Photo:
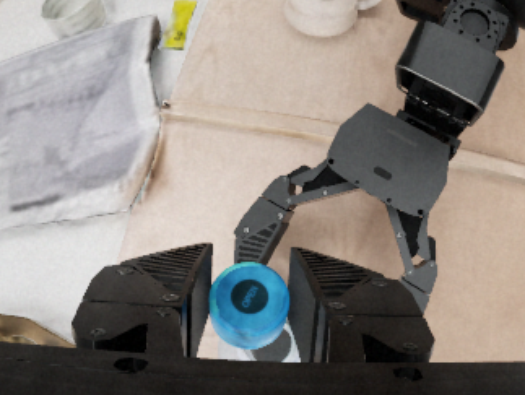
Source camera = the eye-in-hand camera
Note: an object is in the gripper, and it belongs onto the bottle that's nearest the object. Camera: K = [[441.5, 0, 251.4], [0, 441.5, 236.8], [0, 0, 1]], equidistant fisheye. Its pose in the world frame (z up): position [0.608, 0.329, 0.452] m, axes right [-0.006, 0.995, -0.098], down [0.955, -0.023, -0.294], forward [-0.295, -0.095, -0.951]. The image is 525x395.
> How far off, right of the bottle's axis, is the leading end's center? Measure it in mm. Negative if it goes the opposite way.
-6.4
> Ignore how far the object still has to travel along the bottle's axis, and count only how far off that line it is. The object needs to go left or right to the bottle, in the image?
Right
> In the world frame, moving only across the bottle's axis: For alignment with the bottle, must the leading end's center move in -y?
No
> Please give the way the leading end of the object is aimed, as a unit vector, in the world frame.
[0.24, -0.13, -0.96]
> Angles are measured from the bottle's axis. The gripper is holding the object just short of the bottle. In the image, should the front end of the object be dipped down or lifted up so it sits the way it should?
up
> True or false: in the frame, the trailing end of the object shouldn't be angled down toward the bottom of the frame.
False
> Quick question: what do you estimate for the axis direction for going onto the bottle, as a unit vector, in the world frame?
[0.00, 0.00, -1.00]
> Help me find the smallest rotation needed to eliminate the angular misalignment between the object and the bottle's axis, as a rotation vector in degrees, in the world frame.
[8, 14, 0]
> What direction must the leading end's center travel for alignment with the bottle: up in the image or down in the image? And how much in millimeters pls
10.1 mm down
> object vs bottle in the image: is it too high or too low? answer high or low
high
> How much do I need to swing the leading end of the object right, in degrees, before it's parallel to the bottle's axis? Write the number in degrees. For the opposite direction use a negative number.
+8
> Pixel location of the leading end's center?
(248, 313)
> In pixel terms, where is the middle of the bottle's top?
(268, 342)
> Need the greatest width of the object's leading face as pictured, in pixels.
76
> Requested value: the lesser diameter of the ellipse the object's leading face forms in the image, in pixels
70
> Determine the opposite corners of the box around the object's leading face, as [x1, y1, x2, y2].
[210, 278, 286, 349]
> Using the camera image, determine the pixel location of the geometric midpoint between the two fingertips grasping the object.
(250, 278)
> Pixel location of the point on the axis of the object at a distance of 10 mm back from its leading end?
(249, 303)
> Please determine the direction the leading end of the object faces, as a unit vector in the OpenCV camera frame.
[-0.04, 0.52, 0.85]
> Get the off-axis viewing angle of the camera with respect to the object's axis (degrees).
21
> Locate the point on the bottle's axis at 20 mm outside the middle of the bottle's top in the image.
(265, 339)
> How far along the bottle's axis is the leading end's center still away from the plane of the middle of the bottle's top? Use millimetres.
Unclear when looking along the axis: about 13 to 34 mm. A look from the side would help.
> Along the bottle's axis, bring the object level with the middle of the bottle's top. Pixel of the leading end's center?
(254, 320)
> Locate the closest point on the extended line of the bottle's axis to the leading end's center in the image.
(264, 338)
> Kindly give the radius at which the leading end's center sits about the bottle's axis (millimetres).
12.0
